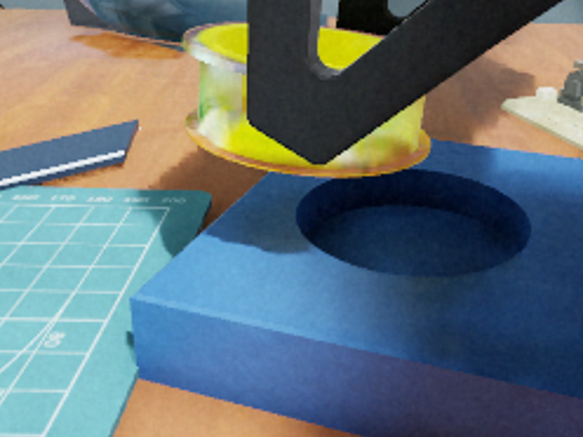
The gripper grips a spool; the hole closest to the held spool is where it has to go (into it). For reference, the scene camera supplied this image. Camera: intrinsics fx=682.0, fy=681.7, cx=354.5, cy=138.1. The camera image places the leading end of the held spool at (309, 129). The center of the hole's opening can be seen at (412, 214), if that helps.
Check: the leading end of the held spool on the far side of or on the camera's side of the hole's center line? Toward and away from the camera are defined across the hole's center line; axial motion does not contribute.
Camera's side

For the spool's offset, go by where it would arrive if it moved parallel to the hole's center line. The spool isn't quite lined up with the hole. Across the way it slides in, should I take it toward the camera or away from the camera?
away

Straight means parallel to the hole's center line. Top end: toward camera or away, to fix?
toward

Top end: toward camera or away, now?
away

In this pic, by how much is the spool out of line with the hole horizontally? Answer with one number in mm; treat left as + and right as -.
+22.0 mm

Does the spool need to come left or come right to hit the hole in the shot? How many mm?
Right, 22.0 mm

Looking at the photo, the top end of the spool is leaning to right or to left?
right

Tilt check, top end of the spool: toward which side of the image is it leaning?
Right

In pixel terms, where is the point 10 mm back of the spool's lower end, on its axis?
(314, 81)

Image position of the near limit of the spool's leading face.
(297, 175)

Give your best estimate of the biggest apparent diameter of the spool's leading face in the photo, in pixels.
247

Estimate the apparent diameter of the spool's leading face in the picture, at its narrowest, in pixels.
79

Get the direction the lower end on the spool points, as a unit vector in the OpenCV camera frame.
[-0.11, 0.94, 0.32]

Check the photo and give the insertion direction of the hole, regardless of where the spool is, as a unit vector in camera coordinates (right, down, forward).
[-0.03, 0.94, 0.35]

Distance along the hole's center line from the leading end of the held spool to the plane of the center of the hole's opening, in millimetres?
21.1 mm

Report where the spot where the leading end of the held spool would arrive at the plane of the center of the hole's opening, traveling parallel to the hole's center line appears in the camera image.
(309, 223)
